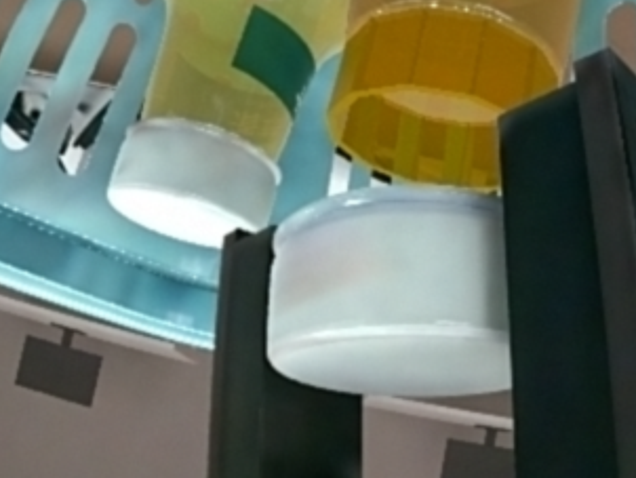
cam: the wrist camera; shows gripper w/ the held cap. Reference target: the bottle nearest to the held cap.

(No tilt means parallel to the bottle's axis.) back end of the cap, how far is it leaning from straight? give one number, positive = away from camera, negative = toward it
-6°

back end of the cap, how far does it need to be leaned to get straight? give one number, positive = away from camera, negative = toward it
+6°

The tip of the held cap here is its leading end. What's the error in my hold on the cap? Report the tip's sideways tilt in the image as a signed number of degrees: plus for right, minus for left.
-10°
